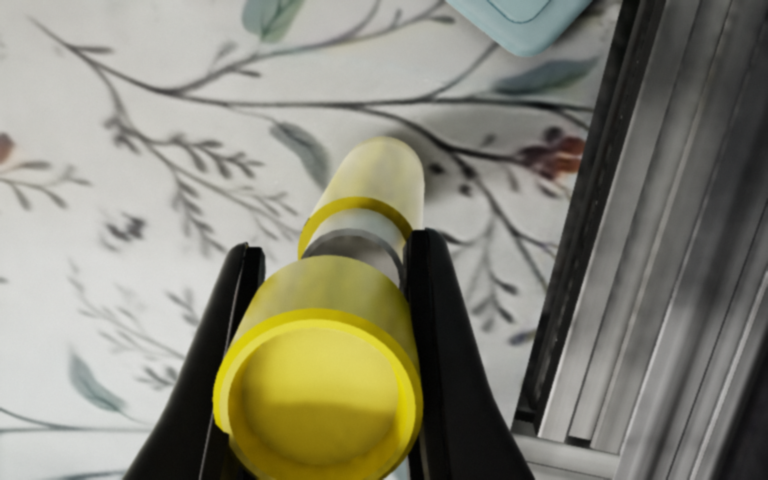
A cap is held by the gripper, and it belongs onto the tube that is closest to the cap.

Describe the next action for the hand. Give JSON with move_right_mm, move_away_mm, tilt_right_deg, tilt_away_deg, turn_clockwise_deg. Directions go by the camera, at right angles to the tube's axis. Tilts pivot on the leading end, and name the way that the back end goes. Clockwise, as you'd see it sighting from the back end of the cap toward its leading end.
{"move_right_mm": 0.5, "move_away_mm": -0.1, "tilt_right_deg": -3, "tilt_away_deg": 2, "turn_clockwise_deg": 0}
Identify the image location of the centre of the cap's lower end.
[329, 337]
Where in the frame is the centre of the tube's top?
[350, 282]
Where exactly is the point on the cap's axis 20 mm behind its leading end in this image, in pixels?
[319, 401]
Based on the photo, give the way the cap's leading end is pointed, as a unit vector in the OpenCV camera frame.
[0.00, -0.27, 0.96]
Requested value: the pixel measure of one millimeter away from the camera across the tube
5.2
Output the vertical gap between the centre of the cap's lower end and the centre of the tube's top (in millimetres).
24.4 mm
